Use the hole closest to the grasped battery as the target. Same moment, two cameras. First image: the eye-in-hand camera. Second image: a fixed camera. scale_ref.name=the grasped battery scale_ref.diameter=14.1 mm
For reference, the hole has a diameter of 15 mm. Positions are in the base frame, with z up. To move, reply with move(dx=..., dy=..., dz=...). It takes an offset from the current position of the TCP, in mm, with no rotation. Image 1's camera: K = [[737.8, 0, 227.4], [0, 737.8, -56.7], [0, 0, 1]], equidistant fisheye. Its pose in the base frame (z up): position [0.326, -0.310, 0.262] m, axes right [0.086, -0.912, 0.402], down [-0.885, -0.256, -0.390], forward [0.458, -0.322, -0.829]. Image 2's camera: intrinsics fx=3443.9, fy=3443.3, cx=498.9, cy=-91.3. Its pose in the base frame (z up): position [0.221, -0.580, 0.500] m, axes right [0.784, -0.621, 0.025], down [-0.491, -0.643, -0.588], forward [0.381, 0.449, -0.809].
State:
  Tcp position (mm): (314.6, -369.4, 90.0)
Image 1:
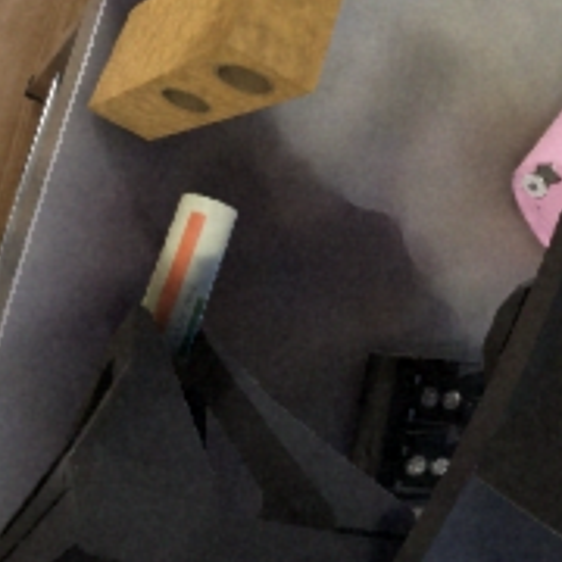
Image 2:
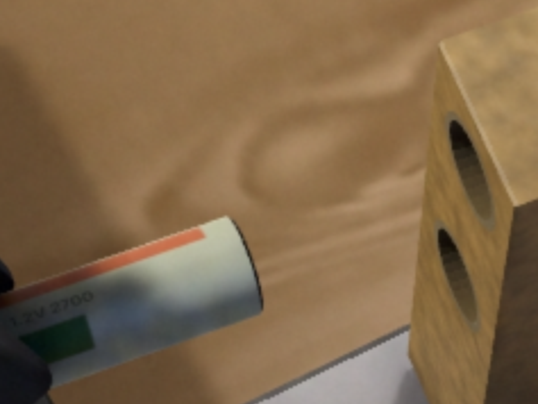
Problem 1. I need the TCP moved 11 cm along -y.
move(dx=0.0, dy=-110.0, dz=0.0)
